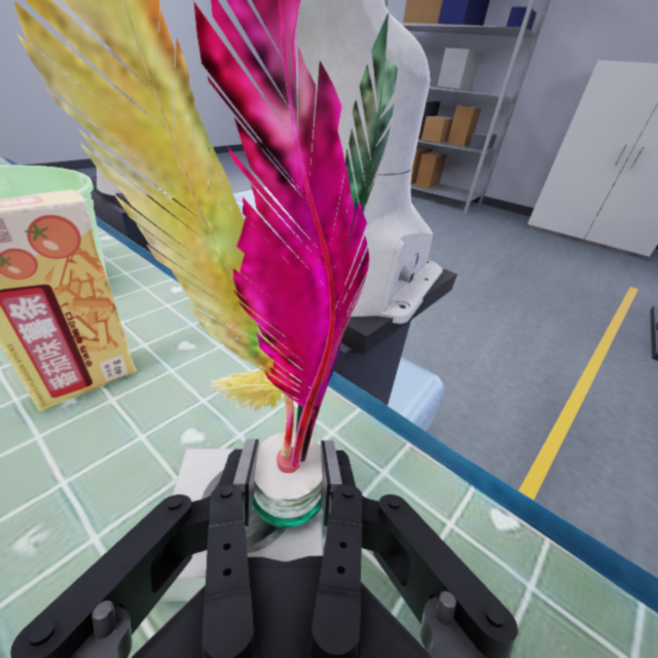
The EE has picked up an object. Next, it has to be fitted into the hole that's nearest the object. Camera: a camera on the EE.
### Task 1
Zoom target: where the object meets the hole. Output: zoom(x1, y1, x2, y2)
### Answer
zoom(110, 260, 460, 610)
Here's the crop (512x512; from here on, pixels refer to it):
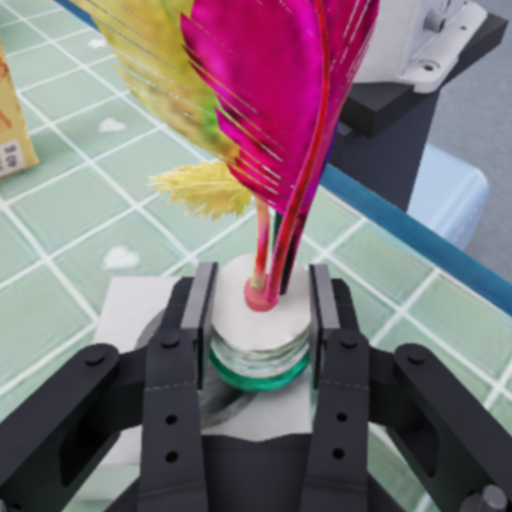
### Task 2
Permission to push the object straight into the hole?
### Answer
Not yet. Shift the object 22.1 mm left and 0.9 mm closer to the camera. Then slide it straight in.
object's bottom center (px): [261, 334]
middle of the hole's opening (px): [202, 354]
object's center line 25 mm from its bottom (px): [261, 296]
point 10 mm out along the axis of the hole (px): [201, 340]
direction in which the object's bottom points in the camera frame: [-0.07, 0.80, 0.60]
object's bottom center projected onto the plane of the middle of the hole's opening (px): [261, 344]
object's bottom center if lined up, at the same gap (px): [201, 343]
